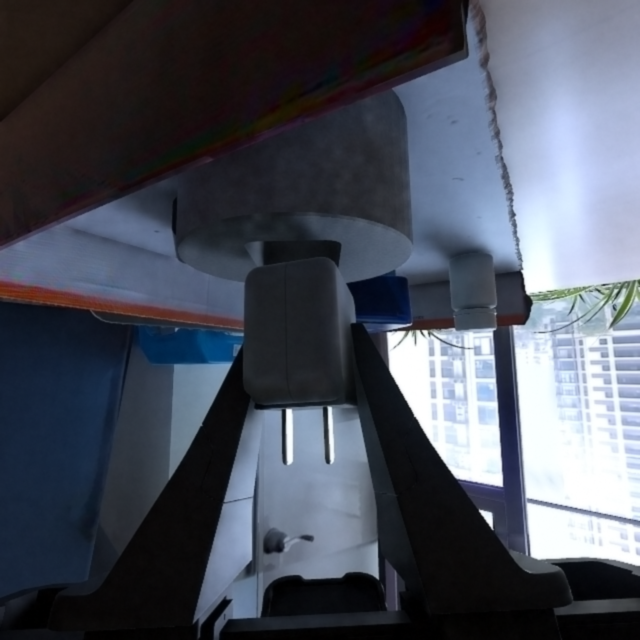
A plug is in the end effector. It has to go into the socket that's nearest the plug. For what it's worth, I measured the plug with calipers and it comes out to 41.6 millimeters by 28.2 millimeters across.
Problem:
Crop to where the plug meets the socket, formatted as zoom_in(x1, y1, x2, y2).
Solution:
zoom_in(120, 200, 470, 550)
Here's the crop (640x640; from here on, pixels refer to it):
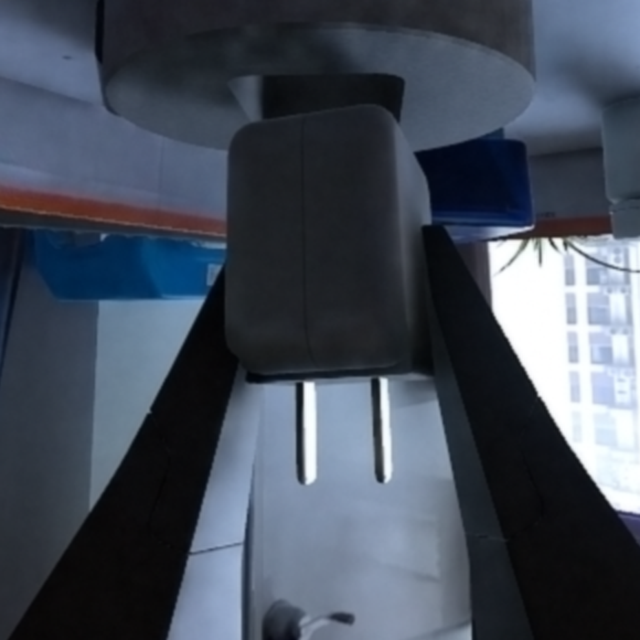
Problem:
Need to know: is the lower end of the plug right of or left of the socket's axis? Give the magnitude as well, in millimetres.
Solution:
3 mm right
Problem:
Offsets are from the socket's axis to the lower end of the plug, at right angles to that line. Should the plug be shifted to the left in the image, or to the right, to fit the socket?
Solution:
It should be shifted to the left.
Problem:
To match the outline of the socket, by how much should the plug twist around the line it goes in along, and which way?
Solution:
Clockwise, 14°.
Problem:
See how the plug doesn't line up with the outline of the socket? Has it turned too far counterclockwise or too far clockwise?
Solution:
counterclockwise
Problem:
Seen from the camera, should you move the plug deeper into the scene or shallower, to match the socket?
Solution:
Deeper
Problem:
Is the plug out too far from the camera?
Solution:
No
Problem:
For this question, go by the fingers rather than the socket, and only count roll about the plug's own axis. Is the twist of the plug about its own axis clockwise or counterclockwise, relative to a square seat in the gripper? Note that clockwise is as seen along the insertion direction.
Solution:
Counterclockwise
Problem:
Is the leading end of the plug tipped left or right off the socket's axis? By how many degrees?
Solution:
1° left
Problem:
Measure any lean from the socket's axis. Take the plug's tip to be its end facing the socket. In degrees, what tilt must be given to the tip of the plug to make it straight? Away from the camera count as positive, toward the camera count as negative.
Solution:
-9°
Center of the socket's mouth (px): (323, 113)
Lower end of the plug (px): (338, 145)
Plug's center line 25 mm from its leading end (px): (342, 277)
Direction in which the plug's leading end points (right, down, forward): [-0.04, -0.96, 0.28]
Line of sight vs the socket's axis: 73°
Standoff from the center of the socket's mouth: 8 mm
